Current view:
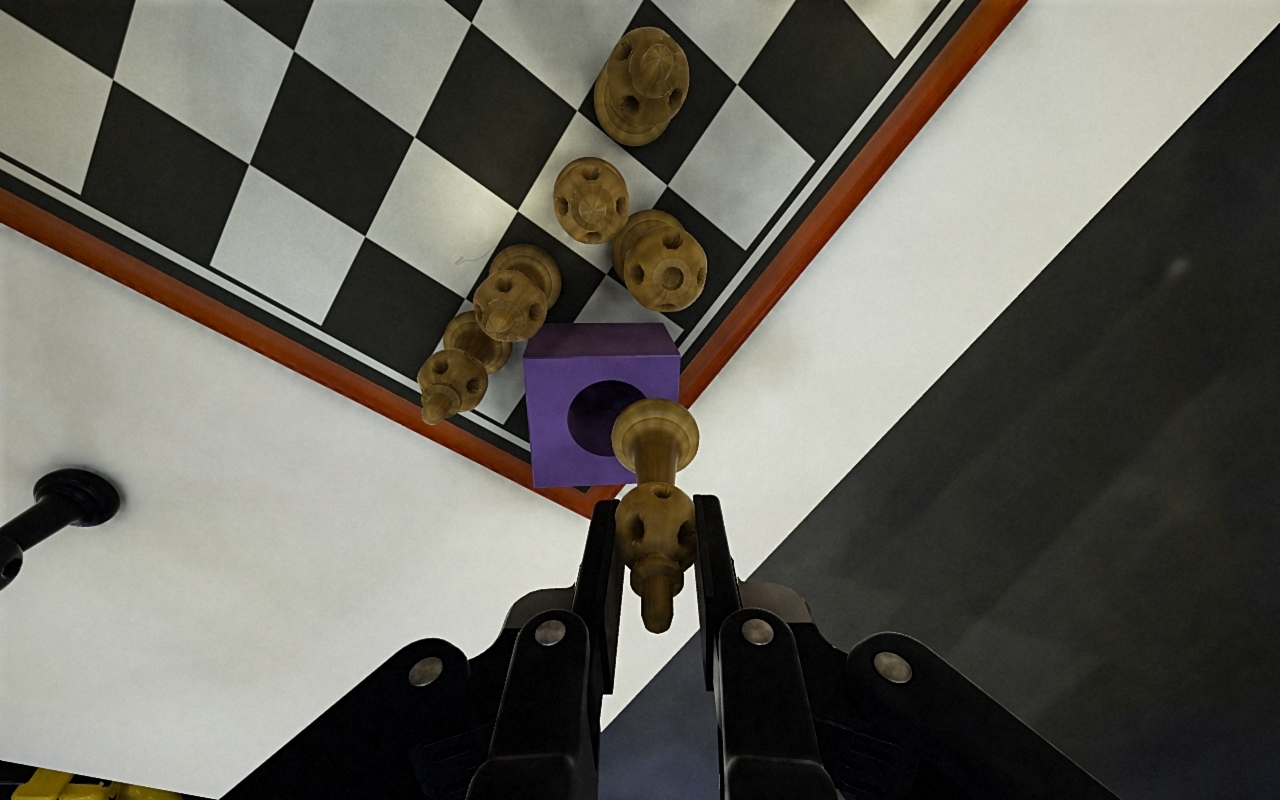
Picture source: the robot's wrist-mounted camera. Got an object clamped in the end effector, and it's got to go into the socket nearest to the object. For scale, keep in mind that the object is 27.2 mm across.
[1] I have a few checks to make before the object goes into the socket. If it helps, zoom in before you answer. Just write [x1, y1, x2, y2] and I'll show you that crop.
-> [440, 250, 840, 650]
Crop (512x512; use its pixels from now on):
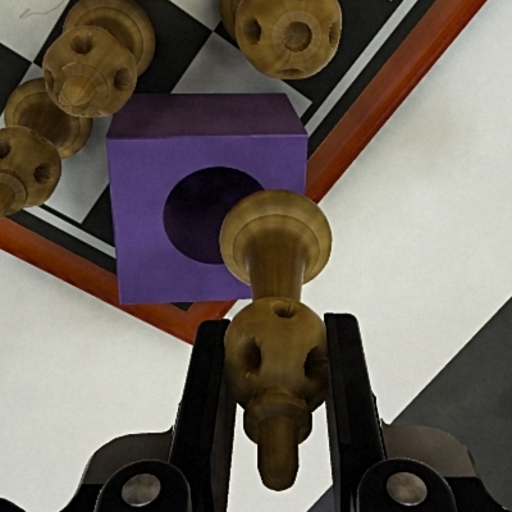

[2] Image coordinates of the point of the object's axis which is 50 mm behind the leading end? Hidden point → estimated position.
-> (277,390)

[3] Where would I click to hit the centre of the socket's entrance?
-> (218,217)

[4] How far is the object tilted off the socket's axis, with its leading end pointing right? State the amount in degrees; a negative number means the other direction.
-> 8

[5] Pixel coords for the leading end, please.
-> (275,234)

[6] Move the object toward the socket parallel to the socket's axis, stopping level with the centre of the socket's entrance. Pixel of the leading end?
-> (266,201)

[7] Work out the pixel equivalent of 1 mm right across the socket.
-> 3.6

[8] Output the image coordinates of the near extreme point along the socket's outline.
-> (207,167)

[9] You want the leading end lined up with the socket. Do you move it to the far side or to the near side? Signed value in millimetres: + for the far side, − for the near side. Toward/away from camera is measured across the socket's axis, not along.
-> 2.2

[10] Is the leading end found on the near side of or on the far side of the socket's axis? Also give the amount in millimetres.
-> near side, 2.2 mm

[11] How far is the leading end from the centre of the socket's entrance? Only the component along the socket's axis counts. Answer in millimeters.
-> 19.4 mm

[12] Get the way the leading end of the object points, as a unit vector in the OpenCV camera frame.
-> [0.02, -0.48, 0.87]

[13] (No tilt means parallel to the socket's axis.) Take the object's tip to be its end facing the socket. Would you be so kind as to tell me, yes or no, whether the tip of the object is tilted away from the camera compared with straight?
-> No

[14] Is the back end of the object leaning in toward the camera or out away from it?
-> away
